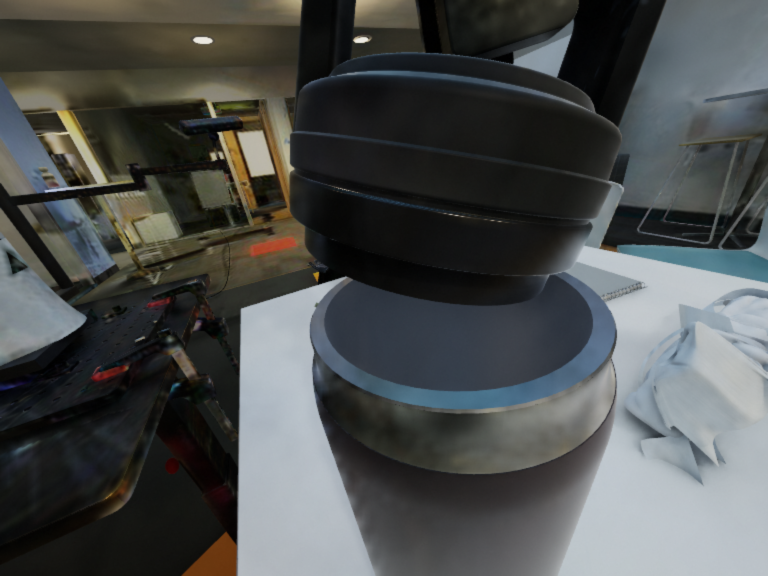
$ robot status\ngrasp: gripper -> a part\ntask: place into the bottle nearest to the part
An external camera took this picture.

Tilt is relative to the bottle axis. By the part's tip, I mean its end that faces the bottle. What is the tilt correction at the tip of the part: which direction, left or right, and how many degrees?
Right, 16°
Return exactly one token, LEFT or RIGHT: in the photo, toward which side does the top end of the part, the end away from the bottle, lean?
RIGHT
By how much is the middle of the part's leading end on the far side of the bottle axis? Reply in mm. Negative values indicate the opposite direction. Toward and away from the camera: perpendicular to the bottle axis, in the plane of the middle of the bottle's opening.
10
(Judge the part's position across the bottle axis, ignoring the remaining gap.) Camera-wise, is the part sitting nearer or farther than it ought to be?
farther
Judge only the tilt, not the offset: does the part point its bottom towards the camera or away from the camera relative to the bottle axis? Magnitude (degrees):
towards, 3°
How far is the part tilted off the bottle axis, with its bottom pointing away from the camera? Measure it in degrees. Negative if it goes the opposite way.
-3
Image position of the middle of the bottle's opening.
(443,296)
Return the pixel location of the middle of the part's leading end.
(421,248)
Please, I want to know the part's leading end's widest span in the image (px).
241 px
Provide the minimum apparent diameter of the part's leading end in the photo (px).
71 px
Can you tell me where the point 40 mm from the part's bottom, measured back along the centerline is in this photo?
(454,93)
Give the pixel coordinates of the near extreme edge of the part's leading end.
(420,299)
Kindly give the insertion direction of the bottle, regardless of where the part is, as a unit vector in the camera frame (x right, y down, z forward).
[0.13, 0.89, 0.44]
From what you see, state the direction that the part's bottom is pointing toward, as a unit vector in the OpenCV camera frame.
[-0.15, 0.89, 0.43]
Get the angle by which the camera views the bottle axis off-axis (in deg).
61°
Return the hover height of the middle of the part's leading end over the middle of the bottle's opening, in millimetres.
12 mm
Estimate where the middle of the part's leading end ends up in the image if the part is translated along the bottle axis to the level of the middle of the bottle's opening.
(423,282)
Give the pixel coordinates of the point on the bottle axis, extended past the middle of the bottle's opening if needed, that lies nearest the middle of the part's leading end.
(442,258)
